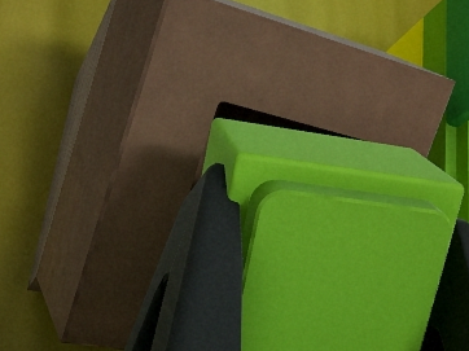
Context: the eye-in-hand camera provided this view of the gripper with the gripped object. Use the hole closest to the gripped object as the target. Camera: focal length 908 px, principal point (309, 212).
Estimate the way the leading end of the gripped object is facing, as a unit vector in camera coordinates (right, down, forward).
[-0.26, -0.33, 0.91]

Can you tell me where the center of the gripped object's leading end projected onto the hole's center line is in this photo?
(328, 259)

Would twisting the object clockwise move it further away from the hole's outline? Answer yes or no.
No

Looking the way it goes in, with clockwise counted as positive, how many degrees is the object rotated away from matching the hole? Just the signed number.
-8

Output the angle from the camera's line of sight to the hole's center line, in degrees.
30

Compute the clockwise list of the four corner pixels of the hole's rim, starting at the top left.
(219, 100), (379, 144), (320, 303), (162, 277)

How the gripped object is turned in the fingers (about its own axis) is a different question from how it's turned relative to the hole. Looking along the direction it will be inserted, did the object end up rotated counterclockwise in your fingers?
Yes

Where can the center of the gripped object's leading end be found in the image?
(295, 233)

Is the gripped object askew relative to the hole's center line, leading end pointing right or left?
Right

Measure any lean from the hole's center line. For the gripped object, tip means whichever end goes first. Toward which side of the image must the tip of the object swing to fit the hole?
Left

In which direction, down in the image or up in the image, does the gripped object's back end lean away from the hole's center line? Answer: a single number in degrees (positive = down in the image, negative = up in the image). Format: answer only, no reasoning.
-2

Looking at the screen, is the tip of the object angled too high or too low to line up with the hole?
Too low

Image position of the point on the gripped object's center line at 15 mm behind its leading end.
(321, 271)

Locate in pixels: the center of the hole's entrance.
(273, 209)

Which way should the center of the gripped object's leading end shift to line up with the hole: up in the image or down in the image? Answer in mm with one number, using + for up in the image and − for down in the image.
-5

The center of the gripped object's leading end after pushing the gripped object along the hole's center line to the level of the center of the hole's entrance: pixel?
(243, 185)

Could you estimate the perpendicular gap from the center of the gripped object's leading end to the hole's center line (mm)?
8
